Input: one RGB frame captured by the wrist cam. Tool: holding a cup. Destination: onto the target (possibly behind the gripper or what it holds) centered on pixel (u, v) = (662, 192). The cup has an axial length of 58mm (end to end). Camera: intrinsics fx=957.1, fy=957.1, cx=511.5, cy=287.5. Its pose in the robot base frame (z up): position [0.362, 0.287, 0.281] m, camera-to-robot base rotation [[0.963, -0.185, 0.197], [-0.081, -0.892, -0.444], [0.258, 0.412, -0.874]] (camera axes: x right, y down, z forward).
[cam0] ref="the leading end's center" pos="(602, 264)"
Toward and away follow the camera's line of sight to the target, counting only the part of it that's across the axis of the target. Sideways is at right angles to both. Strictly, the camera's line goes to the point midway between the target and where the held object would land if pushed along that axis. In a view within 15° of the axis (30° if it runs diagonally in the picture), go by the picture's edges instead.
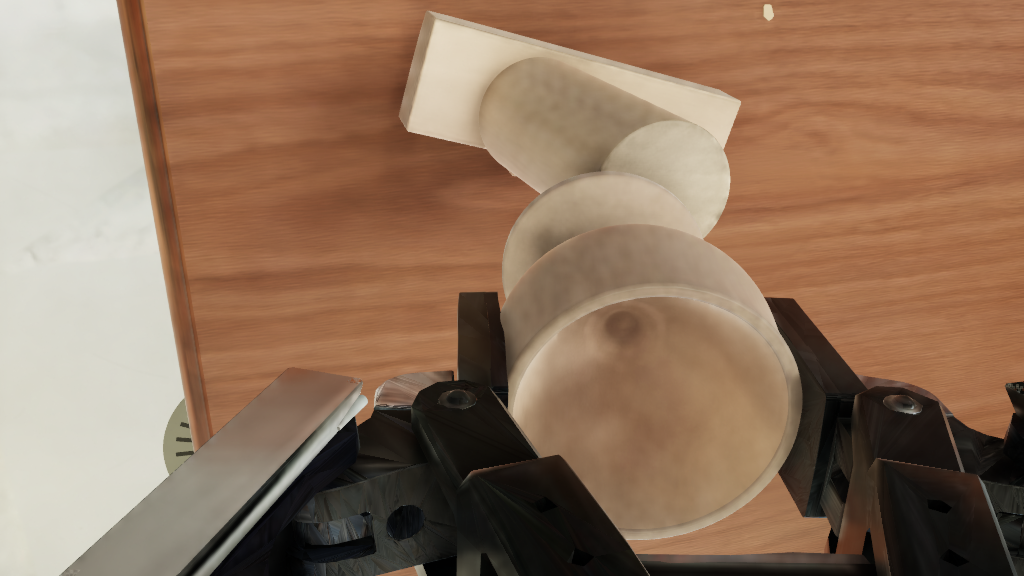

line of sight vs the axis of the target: 31°
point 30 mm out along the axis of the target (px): (727, 245)
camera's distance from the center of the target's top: 20.6 cm
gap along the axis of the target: 8.0 mm
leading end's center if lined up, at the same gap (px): (678, 205)
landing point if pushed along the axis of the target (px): (589, 249)
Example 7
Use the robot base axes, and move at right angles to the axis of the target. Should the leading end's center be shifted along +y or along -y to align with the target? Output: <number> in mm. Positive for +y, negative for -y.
+10.0
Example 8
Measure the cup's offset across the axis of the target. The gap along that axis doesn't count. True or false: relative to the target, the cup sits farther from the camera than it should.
False
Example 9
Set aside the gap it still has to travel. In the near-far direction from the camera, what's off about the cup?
It's too near the camera.
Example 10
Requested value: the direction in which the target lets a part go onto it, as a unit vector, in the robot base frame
[0.00, 0.00, -1.00]
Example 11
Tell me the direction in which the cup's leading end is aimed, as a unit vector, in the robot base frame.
[0.22, -0.01, -0.98]
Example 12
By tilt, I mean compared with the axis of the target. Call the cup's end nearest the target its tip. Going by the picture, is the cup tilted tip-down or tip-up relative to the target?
tip-up
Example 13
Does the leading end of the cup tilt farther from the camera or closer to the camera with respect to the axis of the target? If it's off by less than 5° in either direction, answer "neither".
farther
